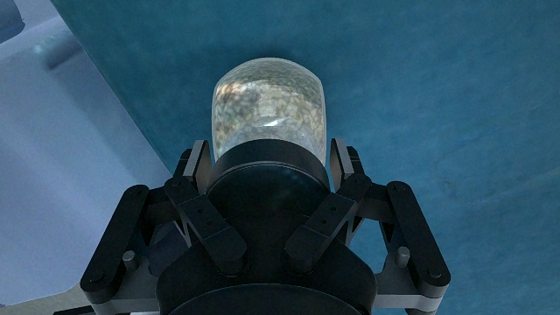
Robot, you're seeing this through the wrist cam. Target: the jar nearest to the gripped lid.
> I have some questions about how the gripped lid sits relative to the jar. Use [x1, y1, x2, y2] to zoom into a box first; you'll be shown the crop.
[110, 30, 340, 260]
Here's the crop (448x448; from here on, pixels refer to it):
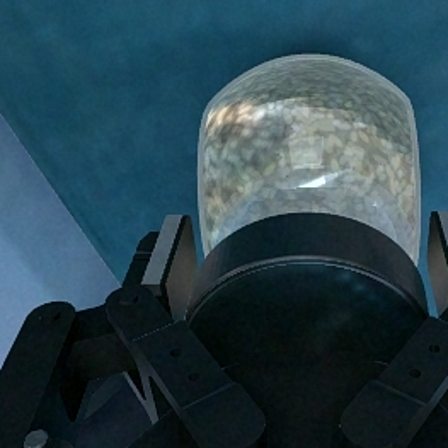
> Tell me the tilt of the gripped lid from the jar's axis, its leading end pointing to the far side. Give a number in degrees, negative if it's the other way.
0
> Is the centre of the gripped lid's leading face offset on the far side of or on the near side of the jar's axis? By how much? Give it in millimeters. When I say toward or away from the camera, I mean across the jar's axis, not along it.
Near side, 3 mm
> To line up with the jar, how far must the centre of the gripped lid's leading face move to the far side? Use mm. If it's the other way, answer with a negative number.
3
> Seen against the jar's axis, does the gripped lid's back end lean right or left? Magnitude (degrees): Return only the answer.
Left, 1°
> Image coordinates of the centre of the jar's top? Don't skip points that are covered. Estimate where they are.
[312, 296]
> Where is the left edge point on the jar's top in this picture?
[207, 295]
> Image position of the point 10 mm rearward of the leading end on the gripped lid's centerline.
[308, 333]
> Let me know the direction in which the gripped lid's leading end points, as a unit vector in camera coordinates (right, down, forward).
[-0.01, -0.59, 0.81]
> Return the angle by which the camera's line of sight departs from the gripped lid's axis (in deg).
41°
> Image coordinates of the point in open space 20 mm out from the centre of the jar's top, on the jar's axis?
[312, 344]
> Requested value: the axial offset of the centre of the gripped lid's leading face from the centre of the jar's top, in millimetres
8 mm
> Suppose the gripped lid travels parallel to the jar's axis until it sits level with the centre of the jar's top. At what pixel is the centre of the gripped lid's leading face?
[309, 289]
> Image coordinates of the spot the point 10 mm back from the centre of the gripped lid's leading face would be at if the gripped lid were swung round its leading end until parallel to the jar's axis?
[308, 333]
